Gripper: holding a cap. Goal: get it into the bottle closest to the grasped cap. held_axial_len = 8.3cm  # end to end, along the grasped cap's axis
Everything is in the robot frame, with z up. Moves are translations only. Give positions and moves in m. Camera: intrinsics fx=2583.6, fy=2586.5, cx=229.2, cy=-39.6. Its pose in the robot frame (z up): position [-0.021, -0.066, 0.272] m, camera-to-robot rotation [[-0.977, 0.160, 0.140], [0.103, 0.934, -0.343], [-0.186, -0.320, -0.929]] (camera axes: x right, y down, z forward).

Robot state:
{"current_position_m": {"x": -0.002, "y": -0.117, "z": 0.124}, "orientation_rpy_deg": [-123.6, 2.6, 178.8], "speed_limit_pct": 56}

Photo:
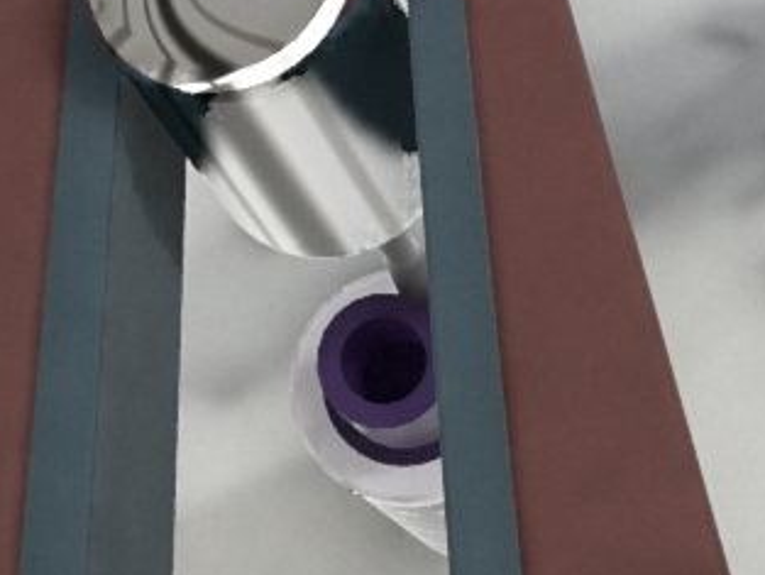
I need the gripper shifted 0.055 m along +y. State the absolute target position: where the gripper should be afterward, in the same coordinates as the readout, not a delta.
{"x": -0.002, "y": -0.062, "z": 0.124}

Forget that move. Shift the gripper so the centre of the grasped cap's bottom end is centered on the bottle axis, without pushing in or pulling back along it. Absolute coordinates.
{"x": 0.002, "y": -0.112, "z": 0.124}
